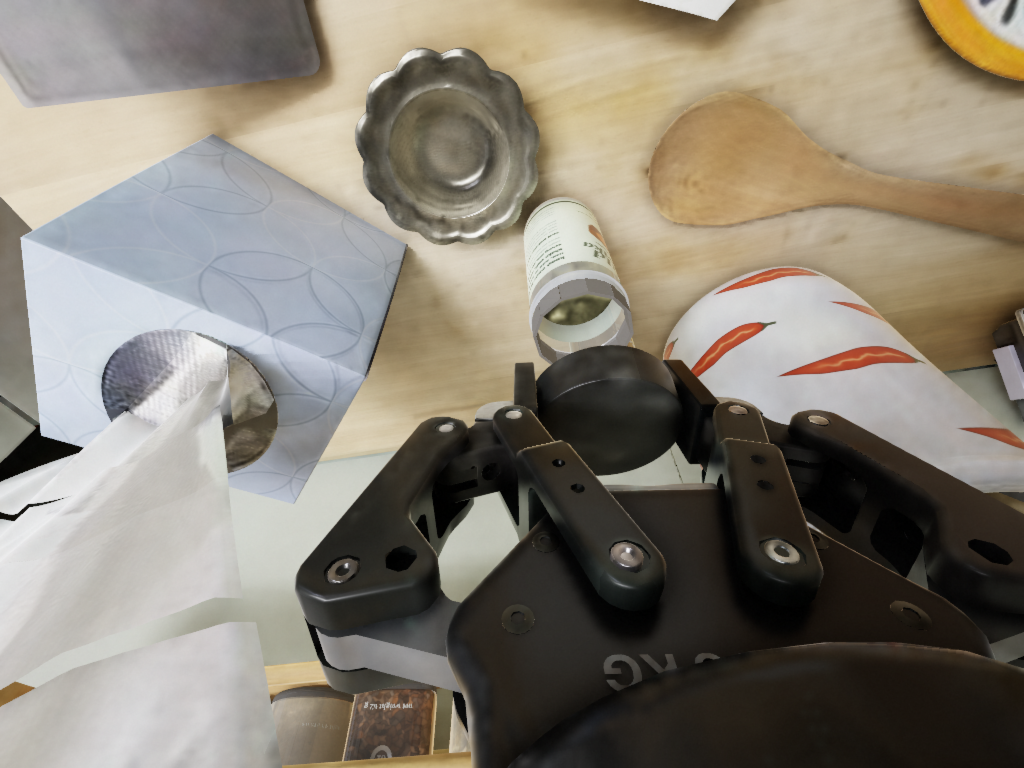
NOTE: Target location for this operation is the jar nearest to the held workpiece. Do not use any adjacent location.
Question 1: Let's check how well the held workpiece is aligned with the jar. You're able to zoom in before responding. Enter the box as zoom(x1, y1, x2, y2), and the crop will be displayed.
zoom(400, 220, 680, 500)
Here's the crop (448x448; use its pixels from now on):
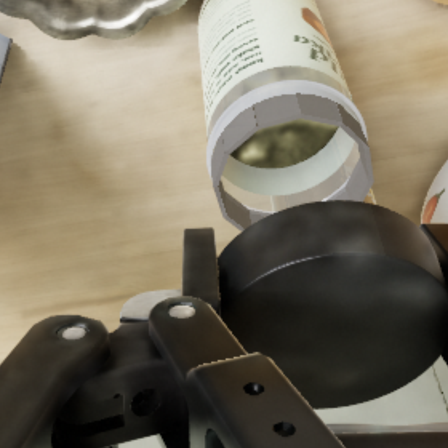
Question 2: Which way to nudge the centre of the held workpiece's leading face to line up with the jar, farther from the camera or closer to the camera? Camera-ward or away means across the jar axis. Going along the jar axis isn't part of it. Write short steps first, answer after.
Leading end at [320, 288], jar at [293, 184]
Gap along the axis ≈ 49.0 mm
Pushed straight on, it lands at [290, 162]
Its miss has a component of 21.9 px closer to the camera
Scale that way ≈ 2.87 px/mm
Offset = 21.9 / 2.87 = 7.6 mm
Final answer: farther
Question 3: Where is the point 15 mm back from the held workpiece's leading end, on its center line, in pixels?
[330, 340]
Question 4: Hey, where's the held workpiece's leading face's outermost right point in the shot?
[438, 263]
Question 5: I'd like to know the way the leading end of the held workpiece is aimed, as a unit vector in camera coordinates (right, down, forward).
[-0.01, -0.70, 0.72]
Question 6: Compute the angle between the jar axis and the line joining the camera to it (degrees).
38°
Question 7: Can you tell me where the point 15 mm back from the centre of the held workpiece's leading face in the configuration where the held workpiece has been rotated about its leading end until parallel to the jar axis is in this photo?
[332, 338]
